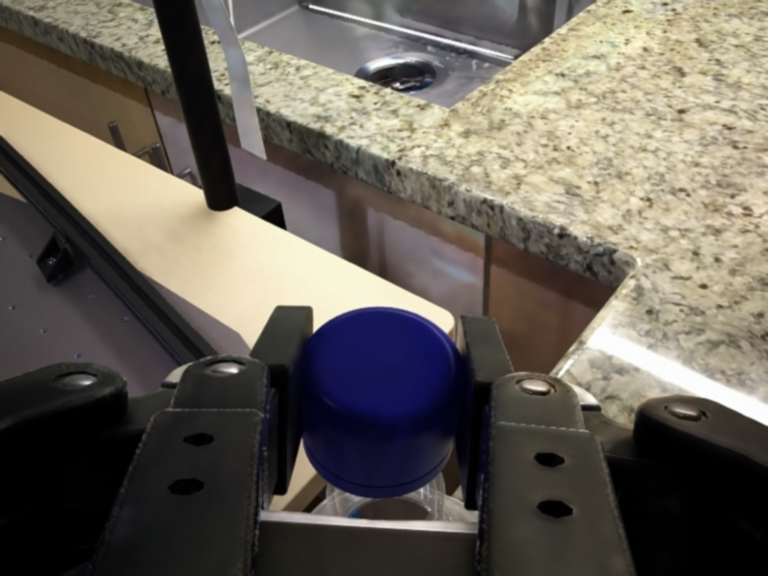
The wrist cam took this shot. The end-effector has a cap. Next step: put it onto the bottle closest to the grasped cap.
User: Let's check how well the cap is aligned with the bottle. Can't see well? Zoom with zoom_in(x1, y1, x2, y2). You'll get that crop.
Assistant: zoom_in(210, 226, 560, 576)
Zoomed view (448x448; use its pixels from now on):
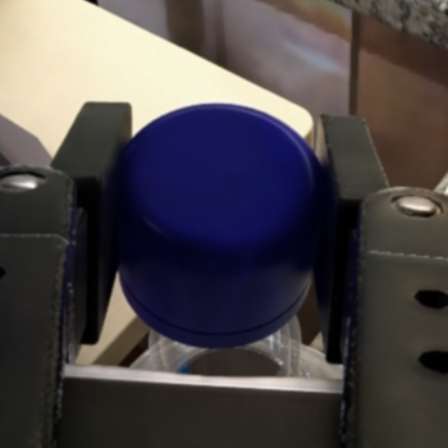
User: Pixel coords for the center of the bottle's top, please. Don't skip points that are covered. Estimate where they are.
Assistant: (224, 337)
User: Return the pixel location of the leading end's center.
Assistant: (214, 263)
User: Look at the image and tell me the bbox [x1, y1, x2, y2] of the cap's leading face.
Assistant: [117, 188, 310, 350]
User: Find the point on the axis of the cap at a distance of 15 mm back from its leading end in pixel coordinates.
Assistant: (218, 202)
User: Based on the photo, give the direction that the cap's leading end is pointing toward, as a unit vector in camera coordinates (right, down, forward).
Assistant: [-0.04, 0.72, 0.69]
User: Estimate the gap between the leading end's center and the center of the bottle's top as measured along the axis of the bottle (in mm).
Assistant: 17.2
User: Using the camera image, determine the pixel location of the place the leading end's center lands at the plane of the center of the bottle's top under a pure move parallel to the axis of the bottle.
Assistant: (222, 323)
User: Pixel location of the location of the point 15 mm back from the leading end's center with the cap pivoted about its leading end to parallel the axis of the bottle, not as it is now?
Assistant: (207, 201)
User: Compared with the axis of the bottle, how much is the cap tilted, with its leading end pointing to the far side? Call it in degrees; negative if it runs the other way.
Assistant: 1
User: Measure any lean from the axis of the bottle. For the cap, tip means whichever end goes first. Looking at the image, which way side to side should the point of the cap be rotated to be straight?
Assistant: Right
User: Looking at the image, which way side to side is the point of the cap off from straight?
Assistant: Left
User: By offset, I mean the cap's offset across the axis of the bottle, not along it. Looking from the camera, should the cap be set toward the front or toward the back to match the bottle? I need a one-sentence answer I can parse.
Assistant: It should be set toward the front.
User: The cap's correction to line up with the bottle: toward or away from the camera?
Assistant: Toward
